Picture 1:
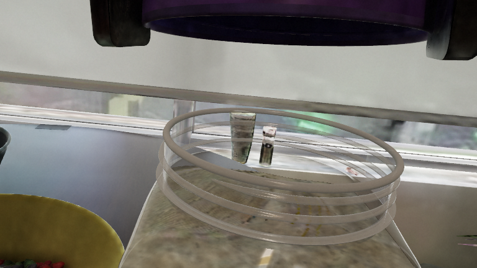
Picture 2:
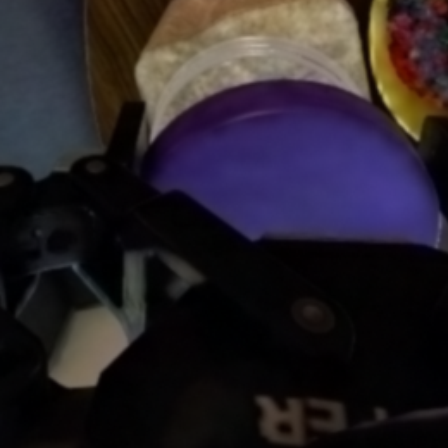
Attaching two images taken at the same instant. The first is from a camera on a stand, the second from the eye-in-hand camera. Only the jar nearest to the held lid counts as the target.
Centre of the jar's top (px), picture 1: x=279, y=134
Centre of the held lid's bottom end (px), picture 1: x=281, y=36
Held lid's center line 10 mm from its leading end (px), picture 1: x=284, y=5
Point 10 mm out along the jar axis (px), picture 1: x=282, y=108
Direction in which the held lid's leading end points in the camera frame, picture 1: [-0.05, 0.98, 0.19]
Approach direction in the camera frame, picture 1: [-0.10, 0.95, 0.28]
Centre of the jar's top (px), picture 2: x=261, y=159
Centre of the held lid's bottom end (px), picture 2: x=276, y=211
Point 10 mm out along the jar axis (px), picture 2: x=262, y=172
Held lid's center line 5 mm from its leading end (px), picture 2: x=278, y=222
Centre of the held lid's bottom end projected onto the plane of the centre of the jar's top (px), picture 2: x=270, y=155
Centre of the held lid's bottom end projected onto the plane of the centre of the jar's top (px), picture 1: x=269, y=134

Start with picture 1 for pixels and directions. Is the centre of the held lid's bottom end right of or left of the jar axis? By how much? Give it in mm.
Left, 3.8 mm

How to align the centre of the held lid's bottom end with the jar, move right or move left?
Right

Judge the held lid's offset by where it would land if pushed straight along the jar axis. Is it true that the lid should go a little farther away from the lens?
Yes

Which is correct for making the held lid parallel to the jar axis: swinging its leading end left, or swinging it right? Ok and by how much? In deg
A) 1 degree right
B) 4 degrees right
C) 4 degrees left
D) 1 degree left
C

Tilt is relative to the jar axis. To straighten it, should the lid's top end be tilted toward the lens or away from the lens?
Toward the lens, 5 degrees.

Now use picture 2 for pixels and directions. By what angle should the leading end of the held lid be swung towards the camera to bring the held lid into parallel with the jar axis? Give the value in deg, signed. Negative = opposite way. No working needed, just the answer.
-5

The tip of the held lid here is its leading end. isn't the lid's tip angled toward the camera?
yes
